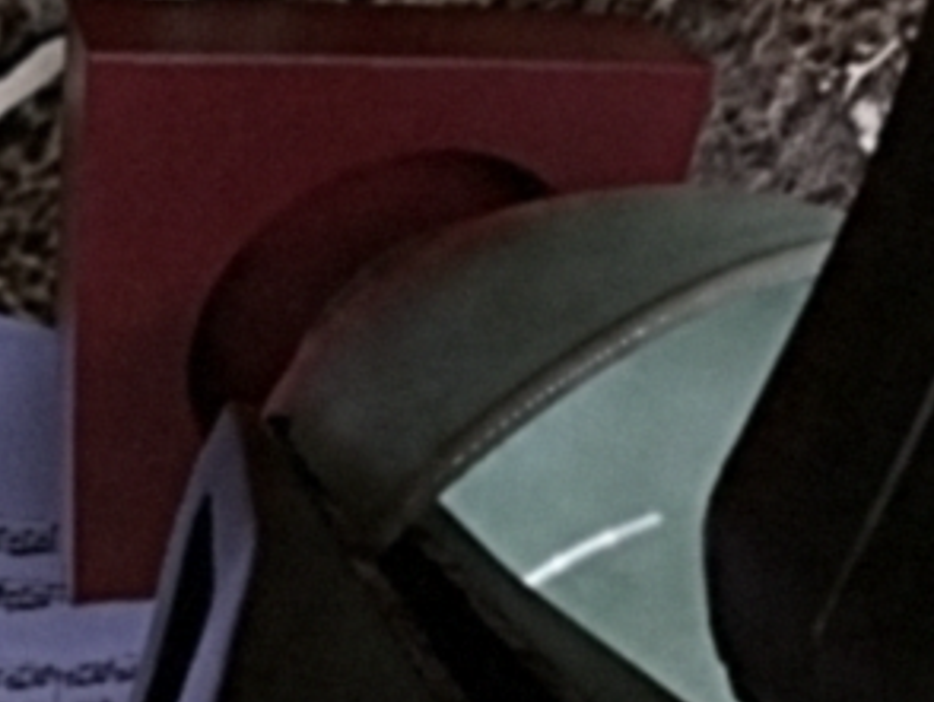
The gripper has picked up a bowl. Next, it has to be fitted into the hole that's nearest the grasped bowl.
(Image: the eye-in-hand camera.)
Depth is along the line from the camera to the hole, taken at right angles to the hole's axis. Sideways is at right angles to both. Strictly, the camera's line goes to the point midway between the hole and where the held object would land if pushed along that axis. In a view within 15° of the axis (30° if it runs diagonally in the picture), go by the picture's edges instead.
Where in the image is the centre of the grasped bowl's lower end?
(442, 371)

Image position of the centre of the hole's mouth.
(401, 351)

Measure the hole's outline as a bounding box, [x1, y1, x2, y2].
[187, 149, 593, 515]

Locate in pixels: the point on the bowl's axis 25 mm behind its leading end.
(519, 469)

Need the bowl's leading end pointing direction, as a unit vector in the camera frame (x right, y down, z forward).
[-0.40, -0.44, 0.81]

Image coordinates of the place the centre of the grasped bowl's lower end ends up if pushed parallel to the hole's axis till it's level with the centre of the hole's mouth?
(417, 334)

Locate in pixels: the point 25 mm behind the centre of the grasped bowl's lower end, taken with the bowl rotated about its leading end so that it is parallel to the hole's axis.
(507, 469)

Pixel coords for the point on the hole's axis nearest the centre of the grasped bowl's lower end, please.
(425, 388)

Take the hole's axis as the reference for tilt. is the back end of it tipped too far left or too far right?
right

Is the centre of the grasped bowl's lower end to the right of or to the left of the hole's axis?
Right

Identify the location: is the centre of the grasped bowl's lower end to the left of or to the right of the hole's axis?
Right

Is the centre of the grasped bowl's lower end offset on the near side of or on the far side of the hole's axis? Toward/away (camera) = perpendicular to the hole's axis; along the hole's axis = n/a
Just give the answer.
Near side

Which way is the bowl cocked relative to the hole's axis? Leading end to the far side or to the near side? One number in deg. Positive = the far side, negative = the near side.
-3.9

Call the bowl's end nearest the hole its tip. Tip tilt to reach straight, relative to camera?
3.9° away from the camera.
